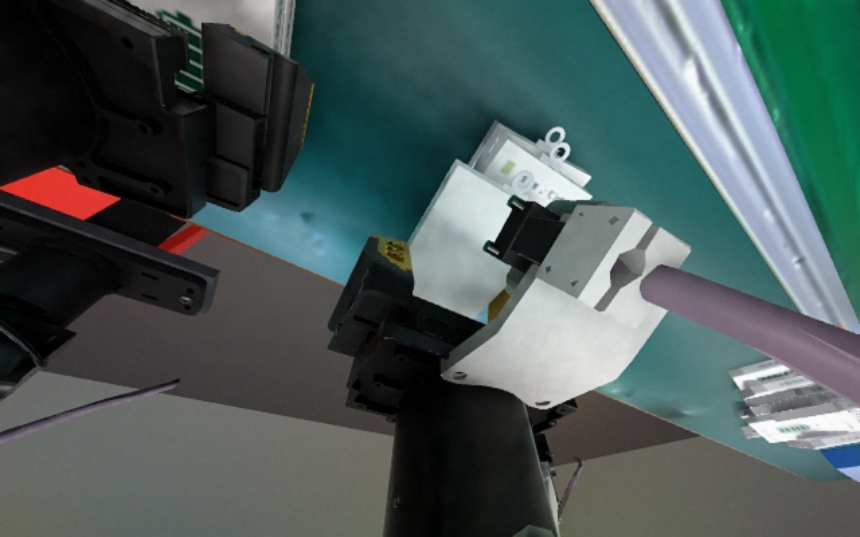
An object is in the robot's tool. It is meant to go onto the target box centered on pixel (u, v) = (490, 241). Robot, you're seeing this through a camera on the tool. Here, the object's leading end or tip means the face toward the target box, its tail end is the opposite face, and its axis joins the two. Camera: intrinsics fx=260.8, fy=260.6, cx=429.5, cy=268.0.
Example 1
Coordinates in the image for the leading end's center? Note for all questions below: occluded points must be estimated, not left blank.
[453, 264]

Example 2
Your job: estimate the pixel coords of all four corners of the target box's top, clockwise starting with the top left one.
[507, 138], [594, 196], [479, 302], [409, 276]

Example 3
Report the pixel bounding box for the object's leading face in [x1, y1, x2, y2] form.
[373, 158, 555, 330]

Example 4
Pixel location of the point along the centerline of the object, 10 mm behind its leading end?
[454, 272]

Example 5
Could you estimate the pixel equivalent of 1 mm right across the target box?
1.3

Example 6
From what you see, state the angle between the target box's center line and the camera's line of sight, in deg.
39 deg

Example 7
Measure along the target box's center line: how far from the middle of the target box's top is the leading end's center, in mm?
21.3 mm

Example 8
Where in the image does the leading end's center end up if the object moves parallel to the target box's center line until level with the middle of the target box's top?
[451, 247]

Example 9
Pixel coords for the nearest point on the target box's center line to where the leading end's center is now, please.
[495, 258]

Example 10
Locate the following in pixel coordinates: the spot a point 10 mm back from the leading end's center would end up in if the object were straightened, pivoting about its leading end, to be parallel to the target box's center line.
[454, 274]

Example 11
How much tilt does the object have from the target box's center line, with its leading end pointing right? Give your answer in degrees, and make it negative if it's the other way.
-1

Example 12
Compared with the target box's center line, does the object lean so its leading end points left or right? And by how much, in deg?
Left, 1 deg

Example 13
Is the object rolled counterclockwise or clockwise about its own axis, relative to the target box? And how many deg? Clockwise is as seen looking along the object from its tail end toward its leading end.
Counterclockwise, 1 deg

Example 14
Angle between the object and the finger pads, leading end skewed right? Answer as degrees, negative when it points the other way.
-1

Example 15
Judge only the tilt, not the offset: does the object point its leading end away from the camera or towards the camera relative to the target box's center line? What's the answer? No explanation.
Away

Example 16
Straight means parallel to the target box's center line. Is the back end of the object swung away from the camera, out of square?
No
